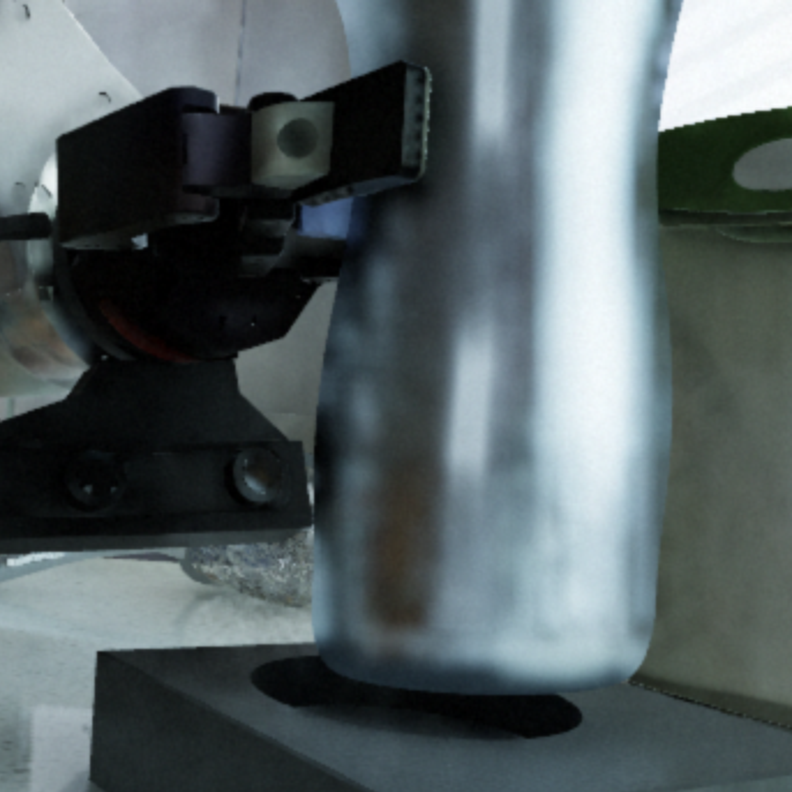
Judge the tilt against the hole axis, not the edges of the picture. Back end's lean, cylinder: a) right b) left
b

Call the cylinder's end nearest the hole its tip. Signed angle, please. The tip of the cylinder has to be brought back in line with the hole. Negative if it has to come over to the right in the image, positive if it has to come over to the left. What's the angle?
6°

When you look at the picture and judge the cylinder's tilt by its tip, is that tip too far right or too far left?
The tip is too far right.

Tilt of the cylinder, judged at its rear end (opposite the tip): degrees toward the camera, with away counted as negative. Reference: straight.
-2°

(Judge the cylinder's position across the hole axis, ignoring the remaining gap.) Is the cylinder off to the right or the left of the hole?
It's off to the right.

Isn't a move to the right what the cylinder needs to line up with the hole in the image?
No
